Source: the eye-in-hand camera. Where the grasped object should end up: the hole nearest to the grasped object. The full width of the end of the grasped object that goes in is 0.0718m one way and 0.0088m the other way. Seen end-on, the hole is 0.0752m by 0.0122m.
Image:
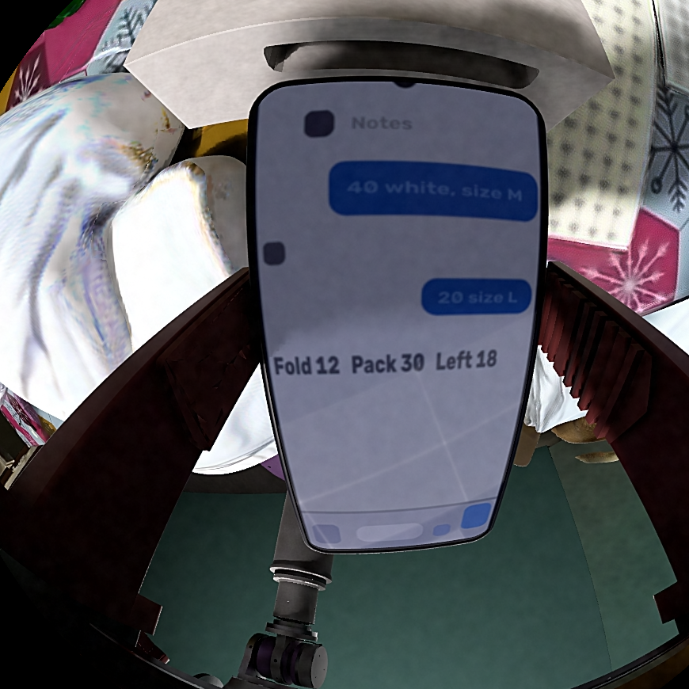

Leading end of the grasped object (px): [403, 80]
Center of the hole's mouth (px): [405, 57]
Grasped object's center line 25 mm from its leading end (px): [404, 176]
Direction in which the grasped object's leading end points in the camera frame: [0.00, -0.96, -0.28]
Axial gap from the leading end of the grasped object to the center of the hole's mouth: 0.0132 m
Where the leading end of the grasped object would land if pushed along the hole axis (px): [403, 45]
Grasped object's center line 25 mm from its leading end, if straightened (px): [404, 170]

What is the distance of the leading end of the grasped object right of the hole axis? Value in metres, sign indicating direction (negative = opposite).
-0.0006

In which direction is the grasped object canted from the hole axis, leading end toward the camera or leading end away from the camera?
Toward

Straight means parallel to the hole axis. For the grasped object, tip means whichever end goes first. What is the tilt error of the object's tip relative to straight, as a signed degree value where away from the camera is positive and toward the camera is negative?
-11°

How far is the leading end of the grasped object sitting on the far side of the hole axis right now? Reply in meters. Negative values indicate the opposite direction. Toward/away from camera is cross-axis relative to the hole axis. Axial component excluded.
-0.0049
